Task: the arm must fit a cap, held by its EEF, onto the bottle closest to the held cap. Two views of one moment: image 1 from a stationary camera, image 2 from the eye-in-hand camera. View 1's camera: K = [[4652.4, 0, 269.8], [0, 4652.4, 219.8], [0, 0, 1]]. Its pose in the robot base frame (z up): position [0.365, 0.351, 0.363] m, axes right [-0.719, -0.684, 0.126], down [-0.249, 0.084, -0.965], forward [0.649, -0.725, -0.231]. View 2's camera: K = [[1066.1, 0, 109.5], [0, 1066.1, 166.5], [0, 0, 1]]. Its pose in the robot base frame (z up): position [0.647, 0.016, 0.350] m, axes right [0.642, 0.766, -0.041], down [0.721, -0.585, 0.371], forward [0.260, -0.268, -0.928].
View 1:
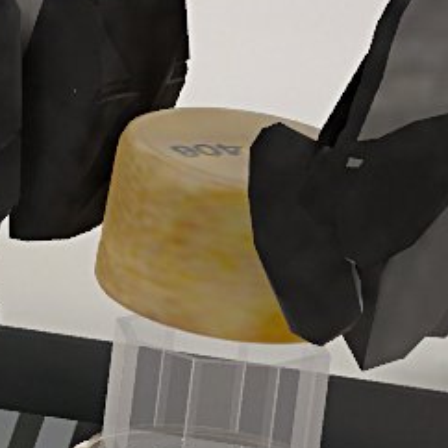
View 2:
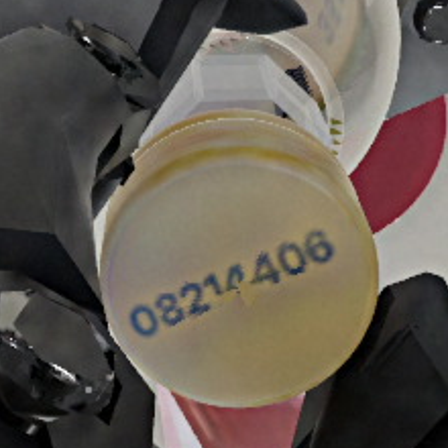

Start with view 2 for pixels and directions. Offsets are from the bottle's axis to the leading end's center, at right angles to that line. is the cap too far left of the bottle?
yes
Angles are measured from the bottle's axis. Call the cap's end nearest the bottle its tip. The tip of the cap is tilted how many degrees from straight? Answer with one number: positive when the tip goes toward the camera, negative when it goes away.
-6°
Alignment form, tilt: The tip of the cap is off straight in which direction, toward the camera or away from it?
The tip is off straight by 6° away from the camera.
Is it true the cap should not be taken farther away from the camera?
Yes
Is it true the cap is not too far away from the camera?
No
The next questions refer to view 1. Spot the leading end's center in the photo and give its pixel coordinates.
x=226, y=295
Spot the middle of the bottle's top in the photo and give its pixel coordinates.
x=222, y=336
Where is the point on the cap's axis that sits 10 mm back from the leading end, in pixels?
x=241, y=209
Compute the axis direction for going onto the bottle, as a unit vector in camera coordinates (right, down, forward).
[-0.13, 0.96, 0.23]
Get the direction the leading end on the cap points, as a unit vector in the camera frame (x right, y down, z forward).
[-0.17, 0.93, 0.32]
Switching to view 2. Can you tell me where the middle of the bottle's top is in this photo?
x=236, y=179
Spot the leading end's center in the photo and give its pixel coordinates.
x=231, y=230
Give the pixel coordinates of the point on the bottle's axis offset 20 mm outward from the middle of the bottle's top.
x=250, y=255
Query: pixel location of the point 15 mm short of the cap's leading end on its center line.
x=237, y=279
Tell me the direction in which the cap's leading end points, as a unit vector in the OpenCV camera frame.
[0.07, -0.28, 0.96]
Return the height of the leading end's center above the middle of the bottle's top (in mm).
3.2 mm
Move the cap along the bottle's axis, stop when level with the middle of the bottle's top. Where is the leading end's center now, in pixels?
x=230, y=218
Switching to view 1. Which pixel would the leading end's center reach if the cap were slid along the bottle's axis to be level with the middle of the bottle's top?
x=222, y=323
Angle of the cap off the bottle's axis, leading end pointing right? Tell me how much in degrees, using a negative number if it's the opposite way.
-2
